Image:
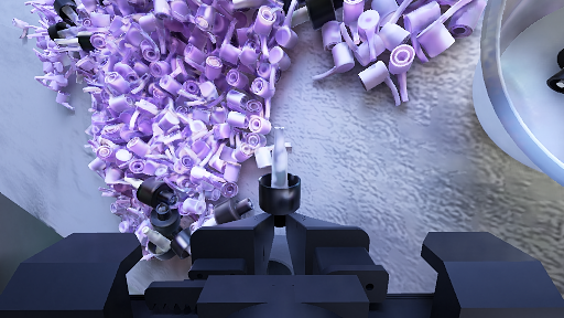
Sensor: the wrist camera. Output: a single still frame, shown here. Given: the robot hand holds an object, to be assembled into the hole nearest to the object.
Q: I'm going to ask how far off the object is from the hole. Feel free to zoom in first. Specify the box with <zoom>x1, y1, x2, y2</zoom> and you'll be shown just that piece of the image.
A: <zoom>190, 68, 440, 318</zoom>
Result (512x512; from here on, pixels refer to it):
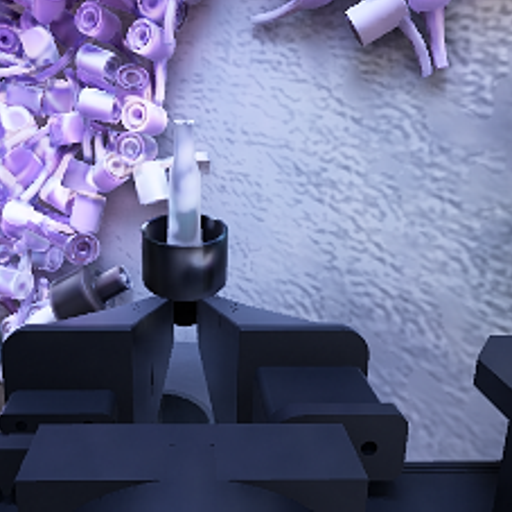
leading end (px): (184, 315)
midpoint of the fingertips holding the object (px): (188, 301)
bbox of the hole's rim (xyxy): [117, 393, 209, 450]
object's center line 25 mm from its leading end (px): (184, 254)
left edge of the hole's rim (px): (117, 413)
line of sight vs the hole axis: 58°
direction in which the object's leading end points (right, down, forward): [0.00, 0.96, 0.29]
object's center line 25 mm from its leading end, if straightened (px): (192, 249)
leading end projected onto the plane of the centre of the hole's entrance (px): (176, 393)
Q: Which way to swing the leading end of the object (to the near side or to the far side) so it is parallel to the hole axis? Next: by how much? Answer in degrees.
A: 14° to the near side
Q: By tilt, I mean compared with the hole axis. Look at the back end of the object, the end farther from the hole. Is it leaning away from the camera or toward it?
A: Toward it
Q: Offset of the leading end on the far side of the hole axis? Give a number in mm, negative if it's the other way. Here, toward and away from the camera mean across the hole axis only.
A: 16.5
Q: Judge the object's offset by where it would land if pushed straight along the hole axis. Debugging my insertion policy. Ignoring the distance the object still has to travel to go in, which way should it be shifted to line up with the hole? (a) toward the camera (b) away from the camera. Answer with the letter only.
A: a
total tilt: 15°
